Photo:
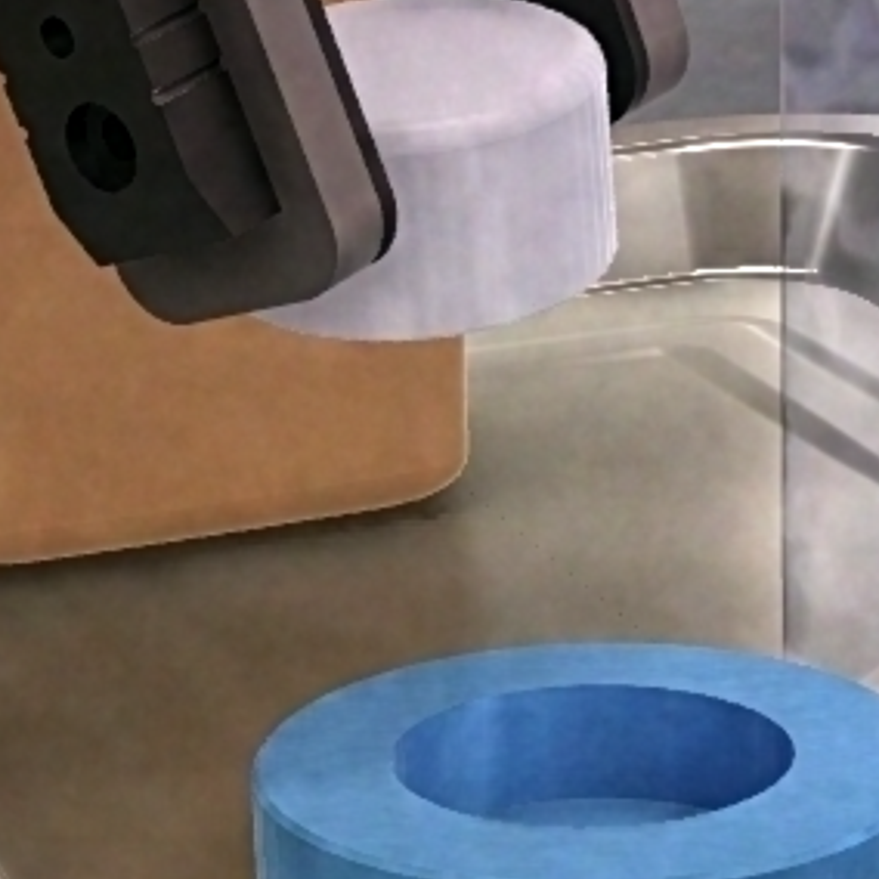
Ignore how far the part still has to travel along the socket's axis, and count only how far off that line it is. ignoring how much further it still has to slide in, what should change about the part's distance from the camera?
make it closer

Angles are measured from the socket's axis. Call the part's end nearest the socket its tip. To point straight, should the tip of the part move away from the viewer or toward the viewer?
toward

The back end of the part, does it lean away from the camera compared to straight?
No

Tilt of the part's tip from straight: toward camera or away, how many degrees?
Away, 9.6°

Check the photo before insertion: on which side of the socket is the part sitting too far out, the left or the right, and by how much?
The left, 11.8 mm

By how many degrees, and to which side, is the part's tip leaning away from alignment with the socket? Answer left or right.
1.7 degrees, right
